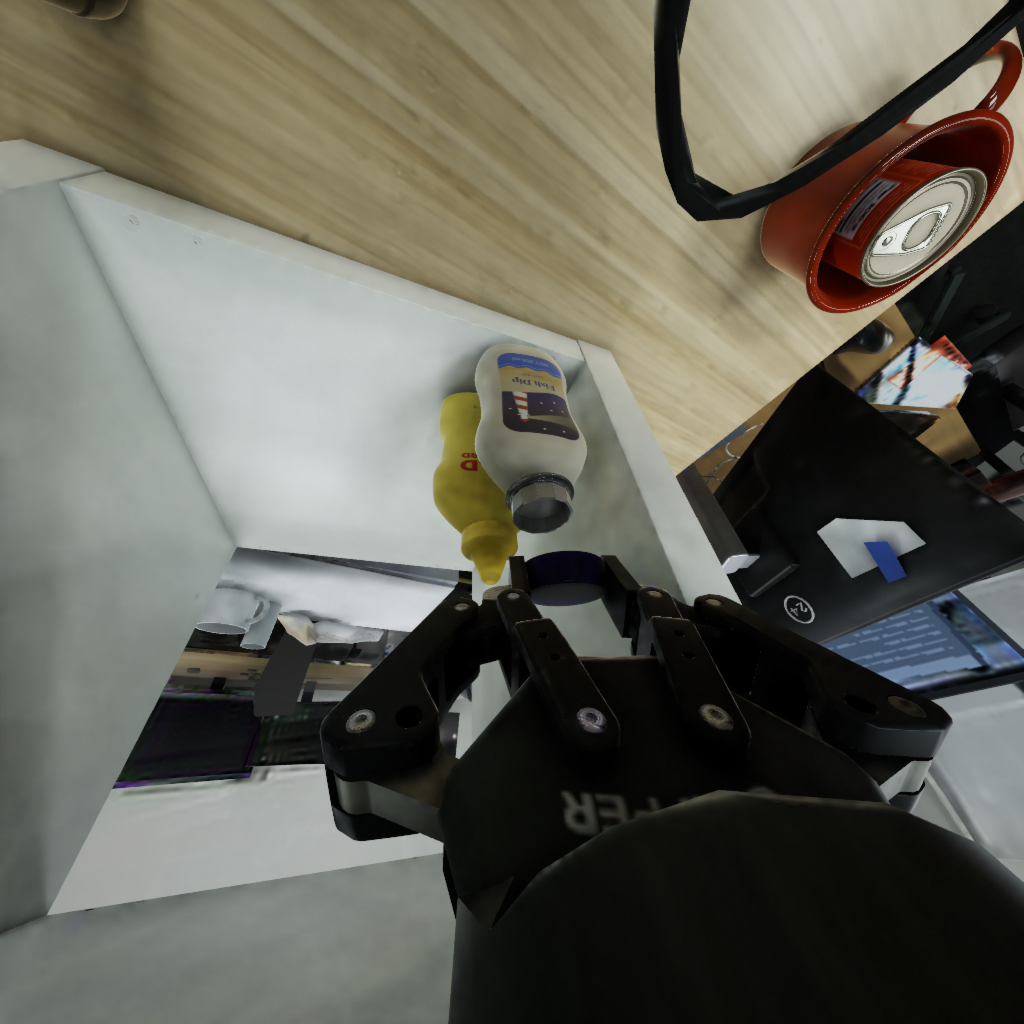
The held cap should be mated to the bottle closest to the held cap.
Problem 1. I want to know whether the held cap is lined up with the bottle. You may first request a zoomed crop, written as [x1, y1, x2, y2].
[440, 450, 640, 650]
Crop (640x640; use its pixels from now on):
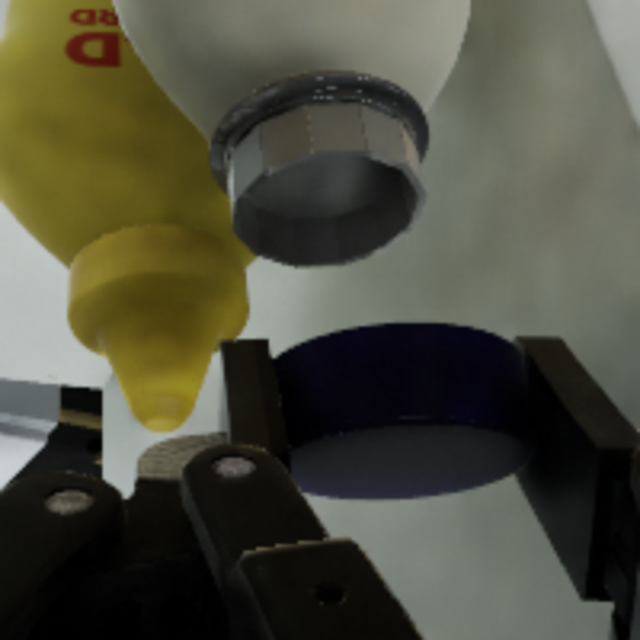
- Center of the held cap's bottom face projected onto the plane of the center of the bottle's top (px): x=357, y=199
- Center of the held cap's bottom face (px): x=390, y=375
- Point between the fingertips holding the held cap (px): x=385, y=393
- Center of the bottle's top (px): x=328, y=213
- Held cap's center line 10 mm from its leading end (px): x=396, y=438
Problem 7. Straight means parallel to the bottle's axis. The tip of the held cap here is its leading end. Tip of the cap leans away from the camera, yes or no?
No
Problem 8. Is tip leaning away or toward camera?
toward
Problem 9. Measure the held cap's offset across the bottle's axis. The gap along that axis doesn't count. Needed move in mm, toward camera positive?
-2.6 mm
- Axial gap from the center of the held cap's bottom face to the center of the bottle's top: 34.4 mm
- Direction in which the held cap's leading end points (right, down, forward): [-0.02, -0.86, 0.51]
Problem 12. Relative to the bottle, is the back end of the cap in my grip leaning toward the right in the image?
No
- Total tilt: 8.0°
